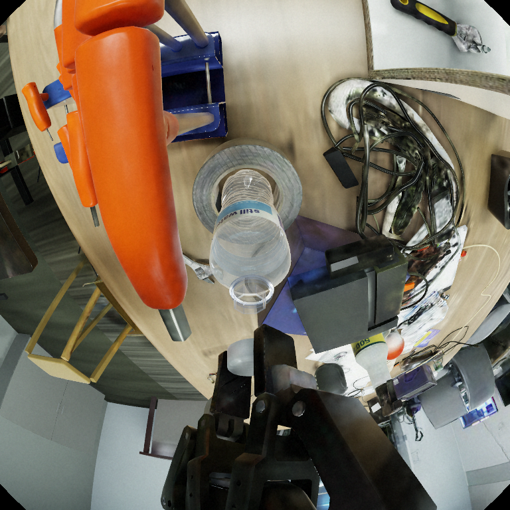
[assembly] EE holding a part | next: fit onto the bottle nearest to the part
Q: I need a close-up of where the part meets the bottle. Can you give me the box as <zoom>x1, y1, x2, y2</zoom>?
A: <zoom>200, 250, 330, 380</zoom>
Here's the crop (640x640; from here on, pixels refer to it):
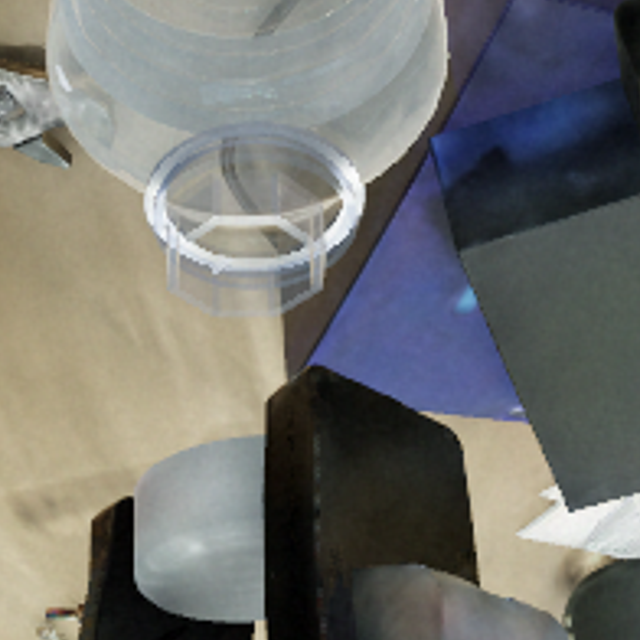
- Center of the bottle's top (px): (244, 270)
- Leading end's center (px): (253, 492)
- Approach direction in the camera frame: [-0.04, -0.62, 0.79]
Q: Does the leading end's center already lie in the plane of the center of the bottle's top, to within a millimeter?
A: No
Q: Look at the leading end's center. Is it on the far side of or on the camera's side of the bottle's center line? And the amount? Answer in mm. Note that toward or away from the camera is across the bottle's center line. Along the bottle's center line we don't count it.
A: 0.1 mm to the camera's side
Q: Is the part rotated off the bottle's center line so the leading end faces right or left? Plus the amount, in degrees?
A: 4° left
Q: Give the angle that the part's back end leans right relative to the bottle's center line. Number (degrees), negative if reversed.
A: +4
